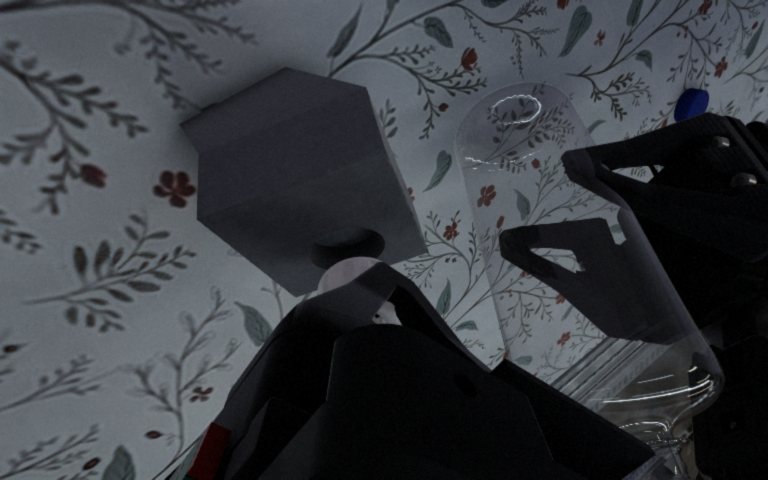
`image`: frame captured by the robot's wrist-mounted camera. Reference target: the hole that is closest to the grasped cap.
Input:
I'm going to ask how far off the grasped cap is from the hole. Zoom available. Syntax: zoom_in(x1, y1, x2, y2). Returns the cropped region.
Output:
zoom_in(260, 190, 430, 360)
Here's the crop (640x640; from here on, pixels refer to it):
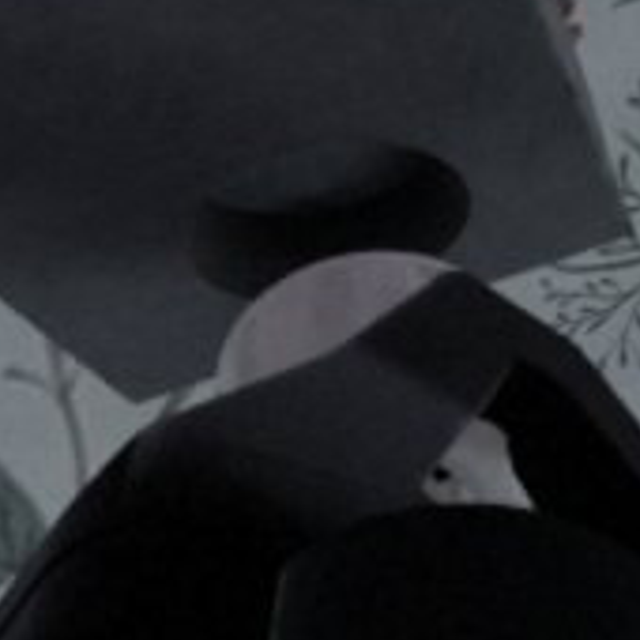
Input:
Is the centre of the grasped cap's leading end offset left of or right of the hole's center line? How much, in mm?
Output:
Right, 1.1 mm
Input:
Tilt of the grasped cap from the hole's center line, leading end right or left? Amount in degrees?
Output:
Right, 2°
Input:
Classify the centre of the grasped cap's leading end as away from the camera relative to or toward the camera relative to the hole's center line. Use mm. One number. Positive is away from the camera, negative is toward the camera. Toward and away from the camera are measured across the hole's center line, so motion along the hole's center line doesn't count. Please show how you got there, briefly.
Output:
Leading end at [372, 379], hole at [329, 228]
Gap along the axis ≈ 19.5 mm
Pushed straight in, it lands at [336, 203]
Its miss has a component of 23.1 px toward the camera
Scale that way ≈ 5.41 px/mm
Offset = 23.1 / 5.41 = 4.3 mm
Final answer: -4.3
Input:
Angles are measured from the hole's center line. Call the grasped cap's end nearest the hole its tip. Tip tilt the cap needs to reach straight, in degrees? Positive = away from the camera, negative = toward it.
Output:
-25°
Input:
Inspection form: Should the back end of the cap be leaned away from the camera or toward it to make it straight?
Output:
The back end should be leaned 25° away from the camera.
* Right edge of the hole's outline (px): [470, 200]
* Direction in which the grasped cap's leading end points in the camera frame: [-0.15, -0.52, 0.84]
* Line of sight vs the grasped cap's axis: 38°
